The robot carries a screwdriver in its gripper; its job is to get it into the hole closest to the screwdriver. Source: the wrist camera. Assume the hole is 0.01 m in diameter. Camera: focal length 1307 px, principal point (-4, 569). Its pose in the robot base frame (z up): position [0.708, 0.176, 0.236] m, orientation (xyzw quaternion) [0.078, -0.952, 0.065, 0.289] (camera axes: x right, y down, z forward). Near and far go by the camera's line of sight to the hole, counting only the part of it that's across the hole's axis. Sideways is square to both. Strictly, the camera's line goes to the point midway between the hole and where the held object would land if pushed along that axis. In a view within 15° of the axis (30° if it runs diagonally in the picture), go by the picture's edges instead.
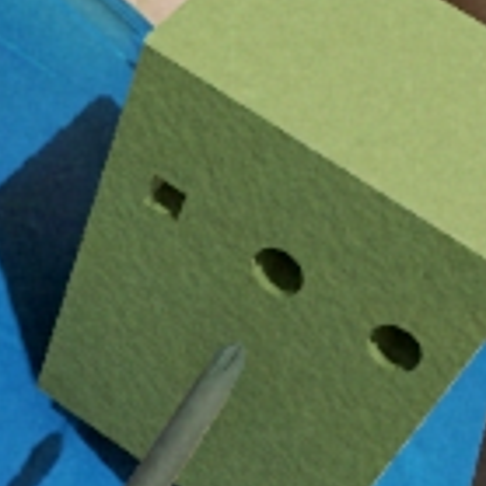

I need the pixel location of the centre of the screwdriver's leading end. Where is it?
(240, 344)
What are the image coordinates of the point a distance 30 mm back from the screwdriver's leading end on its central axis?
(162, 464)
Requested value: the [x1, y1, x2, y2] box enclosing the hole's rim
[252, 247, 303, 296]
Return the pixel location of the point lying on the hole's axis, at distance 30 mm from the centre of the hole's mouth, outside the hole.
(188, 374)
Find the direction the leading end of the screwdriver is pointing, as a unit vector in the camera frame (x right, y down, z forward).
[0.50, -0.72, 0.48]
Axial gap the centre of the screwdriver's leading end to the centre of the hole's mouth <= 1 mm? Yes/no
no
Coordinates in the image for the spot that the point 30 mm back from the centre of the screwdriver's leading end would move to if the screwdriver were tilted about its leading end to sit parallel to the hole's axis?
(146, 454)
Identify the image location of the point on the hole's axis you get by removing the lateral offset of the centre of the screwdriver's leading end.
(230, 326)
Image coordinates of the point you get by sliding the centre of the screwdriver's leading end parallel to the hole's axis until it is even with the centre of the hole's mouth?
(287, 290)
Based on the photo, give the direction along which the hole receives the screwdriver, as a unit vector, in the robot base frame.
[-0.61, -0.79, 0.00]
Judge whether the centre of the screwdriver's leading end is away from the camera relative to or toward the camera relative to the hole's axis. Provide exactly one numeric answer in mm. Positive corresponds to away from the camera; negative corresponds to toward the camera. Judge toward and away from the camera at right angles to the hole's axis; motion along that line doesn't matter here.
1.7
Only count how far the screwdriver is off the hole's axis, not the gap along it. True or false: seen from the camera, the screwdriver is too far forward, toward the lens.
False
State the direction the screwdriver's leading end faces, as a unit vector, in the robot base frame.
[-0.54, -0.84, -0.05]
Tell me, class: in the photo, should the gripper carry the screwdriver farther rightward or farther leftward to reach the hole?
It should carry it farther leftward.
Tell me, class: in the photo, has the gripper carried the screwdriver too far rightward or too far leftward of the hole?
It has carried it too far rightward.
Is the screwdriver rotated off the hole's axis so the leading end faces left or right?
left
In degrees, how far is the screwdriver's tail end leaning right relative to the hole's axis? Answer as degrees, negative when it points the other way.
6
